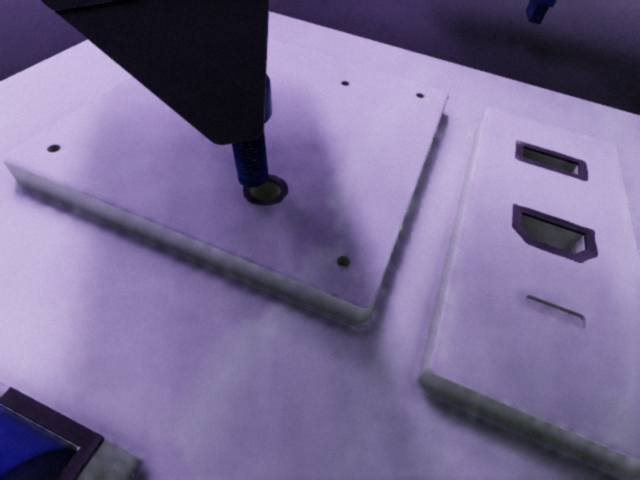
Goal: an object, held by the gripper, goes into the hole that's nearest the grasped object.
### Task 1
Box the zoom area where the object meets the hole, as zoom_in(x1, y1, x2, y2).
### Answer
zoom_in(200, 130, 300, 230)
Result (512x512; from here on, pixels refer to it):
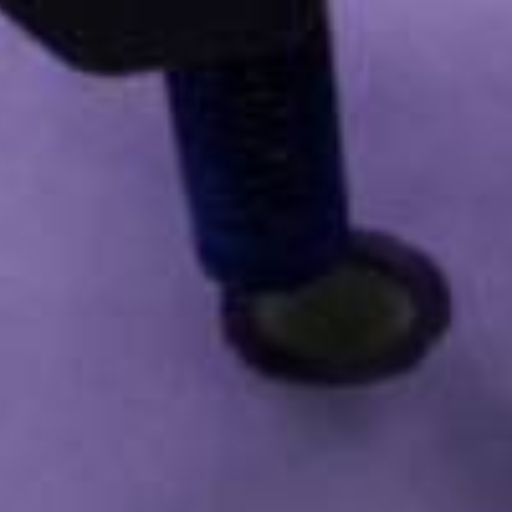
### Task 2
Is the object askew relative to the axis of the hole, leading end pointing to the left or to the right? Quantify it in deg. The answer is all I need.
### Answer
right, 4°
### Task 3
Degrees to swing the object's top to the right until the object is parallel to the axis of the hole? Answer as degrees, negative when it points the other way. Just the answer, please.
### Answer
4
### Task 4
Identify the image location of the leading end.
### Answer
x=273, y=243
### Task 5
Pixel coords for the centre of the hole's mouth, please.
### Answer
x=335, y=303
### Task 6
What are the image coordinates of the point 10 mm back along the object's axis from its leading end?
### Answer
x=252, y=94
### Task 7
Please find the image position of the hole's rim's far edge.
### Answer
x=332, y=249
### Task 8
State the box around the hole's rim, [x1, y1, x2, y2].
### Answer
[254, 249, 414, 359]
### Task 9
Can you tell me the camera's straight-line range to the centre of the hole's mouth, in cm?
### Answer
10.7 cm
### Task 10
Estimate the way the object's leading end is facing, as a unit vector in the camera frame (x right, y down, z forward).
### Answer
[-0.04, 0.60, 0.80]
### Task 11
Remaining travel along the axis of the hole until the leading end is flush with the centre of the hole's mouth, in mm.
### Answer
4.3 mm
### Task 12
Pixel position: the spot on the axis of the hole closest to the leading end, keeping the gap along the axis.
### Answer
x=334, y=244
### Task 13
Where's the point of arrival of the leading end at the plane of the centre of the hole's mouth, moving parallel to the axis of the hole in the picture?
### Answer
x=276, y=302
